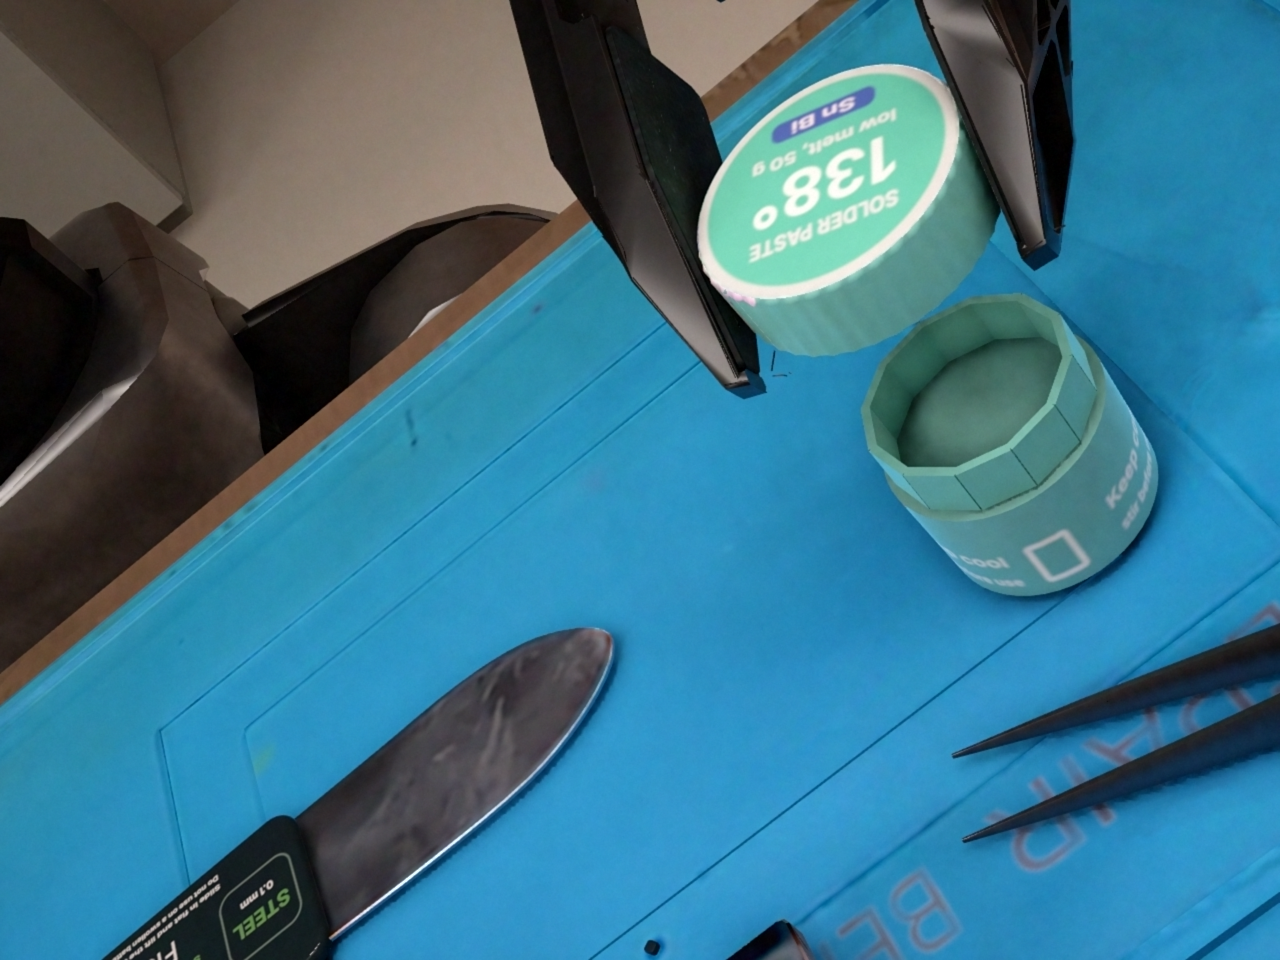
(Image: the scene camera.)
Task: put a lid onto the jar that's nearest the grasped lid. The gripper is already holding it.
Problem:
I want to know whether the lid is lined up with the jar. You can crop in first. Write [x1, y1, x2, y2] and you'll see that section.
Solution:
[650, 60, 1170, 580]
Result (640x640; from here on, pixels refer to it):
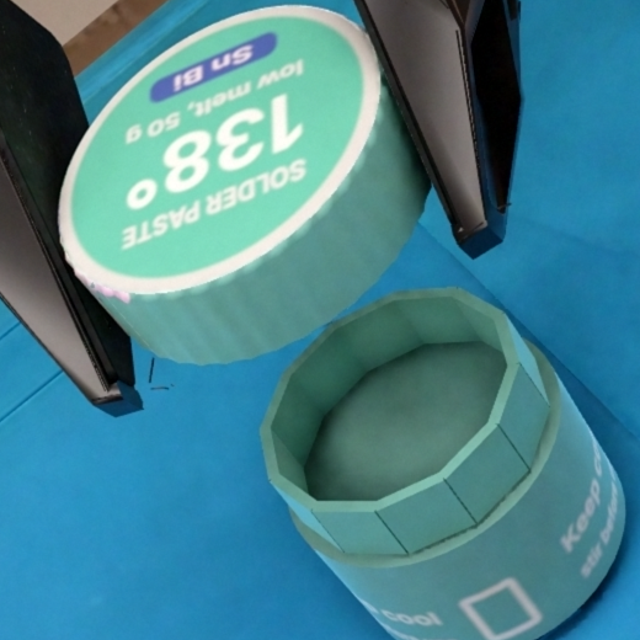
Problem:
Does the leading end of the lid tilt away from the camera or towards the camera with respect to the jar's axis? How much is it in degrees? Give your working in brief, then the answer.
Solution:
Leading end at (268, 218)
10 mm back along its center line: (222, 158)
If it were straight, that would be at (222, 155)
The difference has a component of 2.0 px towards the camera
At about 5.74 px/mm, that's 2.0 / 5.74 = 0.3 mm
Its back end leans asin(0.3 / 10) = 2° that way, so its leading end points away from the camera
=> away, 2°
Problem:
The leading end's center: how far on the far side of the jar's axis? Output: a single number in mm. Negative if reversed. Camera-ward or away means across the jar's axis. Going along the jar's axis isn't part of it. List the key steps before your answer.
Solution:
Leading end at (268, 218), jar at (385, 397)
Gap along the axis ≈ 32.5 mm
Pushed straight on, it lands at (403, 402)
Its miss has a component of 14.6 px towards the camera
Scale that way ≈ 5.99 px/mm
Offset = 14.6 / 5.99 = 2.4 mm
=> -2.4
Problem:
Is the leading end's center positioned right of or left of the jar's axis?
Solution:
right
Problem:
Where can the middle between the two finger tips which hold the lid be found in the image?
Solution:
(294, 332)
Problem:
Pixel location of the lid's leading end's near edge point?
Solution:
(341, 316)
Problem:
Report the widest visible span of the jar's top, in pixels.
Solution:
289 px
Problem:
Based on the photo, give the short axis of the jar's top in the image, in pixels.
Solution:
192 px
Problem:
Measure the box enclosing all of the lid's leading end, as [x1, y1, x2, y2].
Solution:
[113, 77, 435, 367]
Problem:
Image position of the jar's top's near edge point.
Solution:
(445, 479)
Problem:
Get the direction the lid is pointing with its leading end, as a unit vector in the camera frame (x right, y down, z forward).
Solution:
[0.54, 0.53, 0.65]
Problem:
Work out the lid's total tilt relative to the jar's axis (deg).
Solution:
2°
